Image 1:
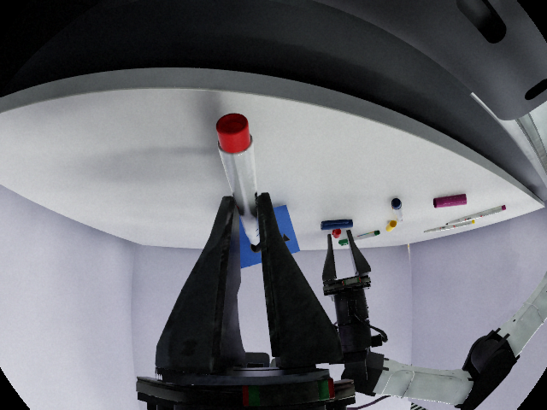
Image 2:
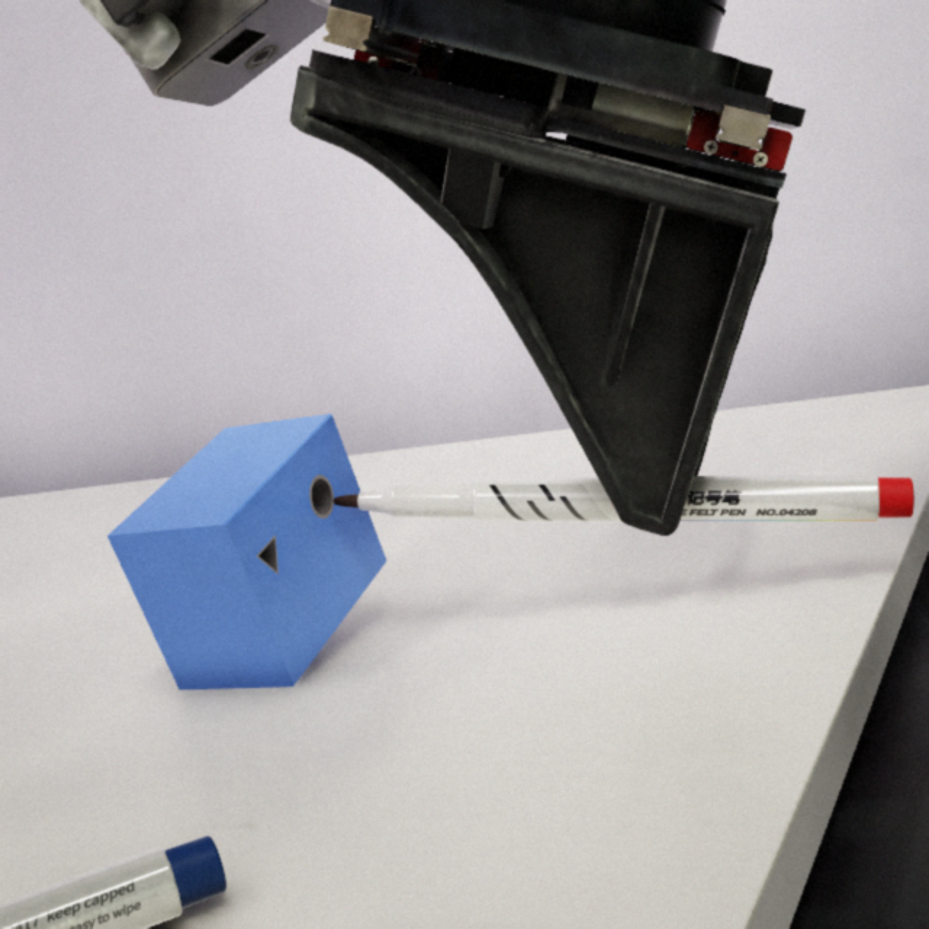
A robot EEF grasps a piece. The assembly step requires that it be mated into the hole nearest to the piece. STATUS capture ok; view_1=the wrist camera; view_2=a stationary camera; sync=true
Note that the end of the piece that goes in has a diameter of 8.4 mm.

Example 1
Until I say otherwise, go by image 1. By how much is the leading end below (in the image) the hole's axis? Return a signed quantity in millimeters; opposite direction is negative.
-1.5
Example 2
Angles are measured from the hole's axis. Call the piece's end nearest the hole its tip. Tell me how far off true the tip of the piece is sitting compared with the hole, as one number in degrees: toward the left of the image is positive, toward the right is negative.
-13°
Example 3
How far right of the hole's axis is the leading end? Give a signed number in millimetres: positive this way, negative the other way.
-0.8
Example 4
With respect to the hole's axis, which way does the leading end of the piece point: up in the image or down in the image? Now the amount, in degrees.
Down, 8 degrees
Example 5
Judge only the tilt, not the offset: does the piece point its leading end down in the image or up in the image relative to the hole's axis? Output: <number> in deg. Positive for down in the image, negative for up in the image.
8
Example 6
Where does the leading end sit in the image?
(255, 244)
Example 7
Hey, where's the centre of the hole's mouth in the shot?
(256, 246)
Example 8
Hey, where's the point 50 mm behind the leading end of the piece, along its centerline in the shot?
(251, 225)
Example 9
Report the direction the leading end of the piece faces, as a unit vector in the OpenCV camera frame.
[-0.02, 0.41, 0.91]
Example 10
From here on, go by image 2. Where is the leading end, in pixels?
(333, 501)
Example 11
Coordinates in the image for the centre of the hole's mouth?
(321, 496)
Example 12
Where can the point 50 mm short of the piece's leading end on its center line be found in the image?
(534, 499)
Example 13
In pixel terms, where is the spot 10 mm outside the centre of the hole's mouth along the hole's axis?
(356, 493)
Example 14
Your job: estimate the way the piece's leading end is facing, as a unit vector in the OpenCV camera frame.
[-0.98, 0.01, 0.21]
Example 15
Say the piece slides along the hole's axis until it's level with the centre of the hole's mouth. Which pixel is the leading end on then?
(324, 501)
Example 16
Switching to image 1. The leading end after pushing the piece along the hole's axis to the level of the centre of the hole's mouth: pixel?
(255, 244)
